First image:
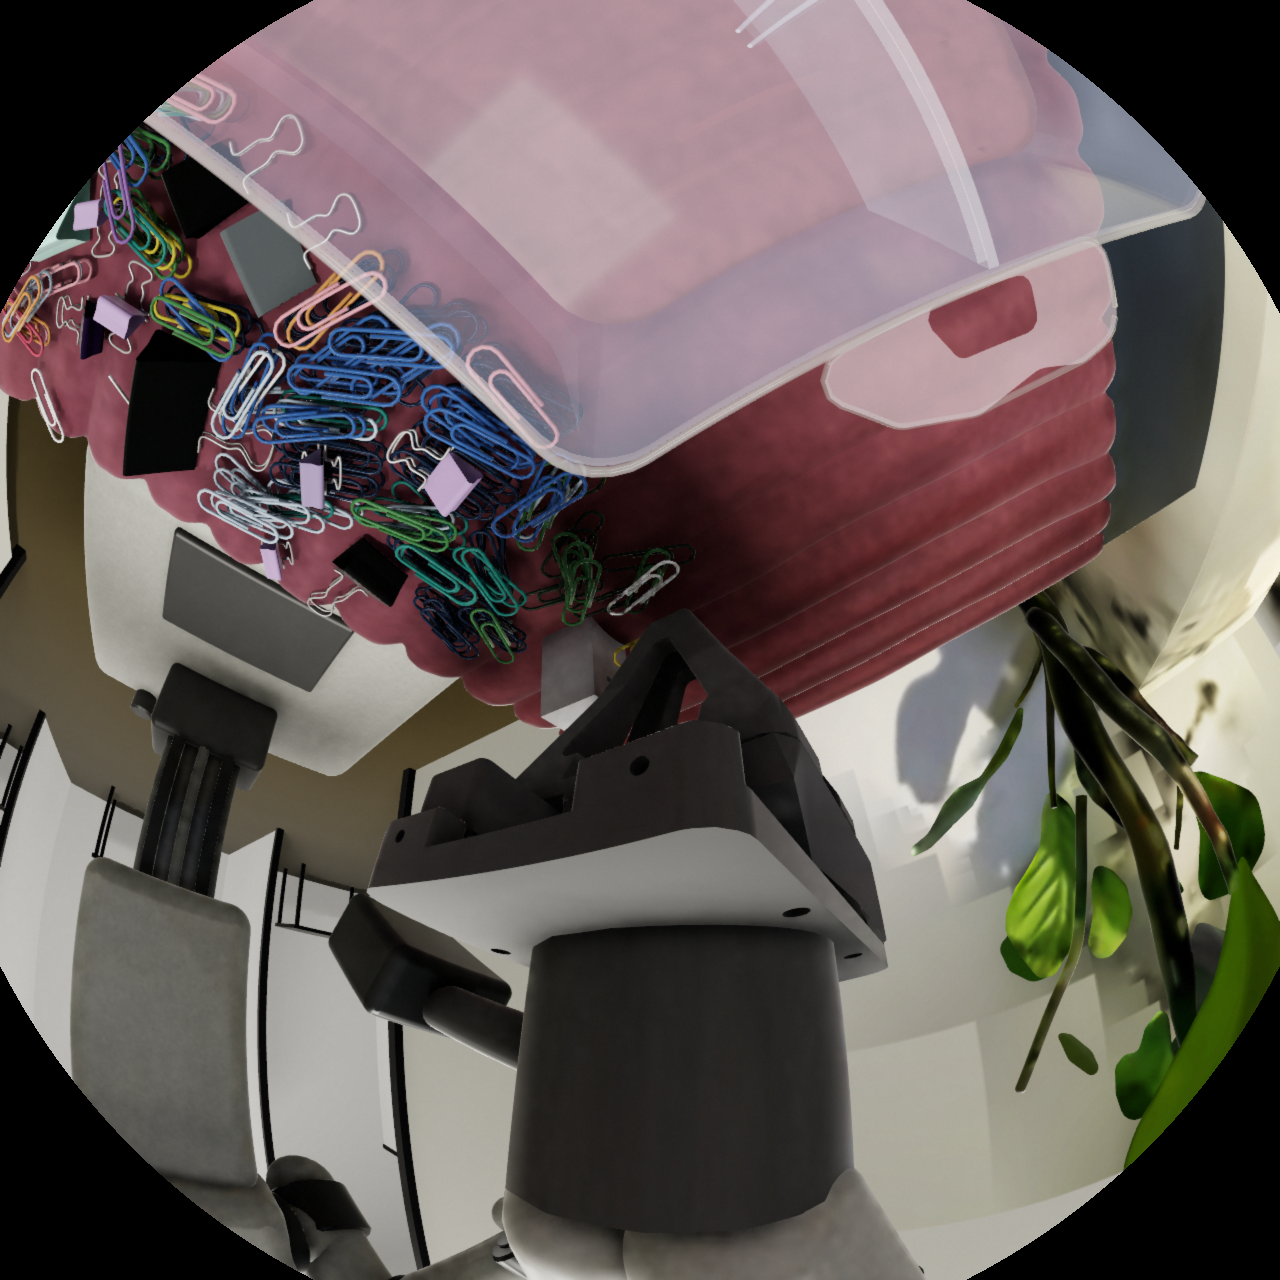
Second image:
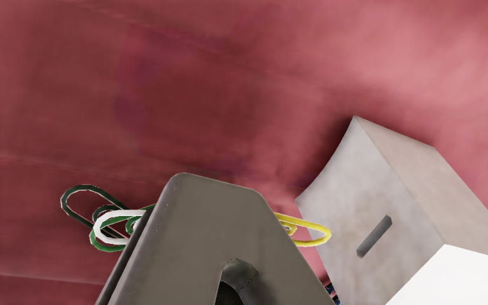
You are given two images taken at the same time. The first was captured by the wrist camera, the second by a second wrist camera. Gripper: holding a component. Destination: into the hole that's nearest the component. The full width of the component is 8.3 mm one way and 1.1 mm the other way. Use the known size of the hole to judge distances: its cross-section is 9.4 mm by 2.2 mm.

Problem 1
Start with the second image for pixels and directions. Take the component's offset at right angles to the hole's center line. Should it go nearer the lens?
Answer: Yes
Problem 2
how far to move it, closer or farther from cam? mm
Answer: closer, 6.6 mm
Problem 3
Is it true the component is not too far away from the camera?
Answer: No
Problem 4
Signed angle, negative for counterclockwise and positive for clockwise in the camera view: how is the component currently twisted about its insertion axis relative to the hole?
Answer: 22.7°
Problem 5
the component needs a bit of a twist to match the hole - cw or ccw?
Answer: ccw
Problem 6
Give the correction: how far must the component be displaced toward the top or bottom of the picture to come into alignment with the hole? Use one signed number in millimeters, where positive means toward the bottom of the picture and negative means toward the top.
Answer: -2.3 mm
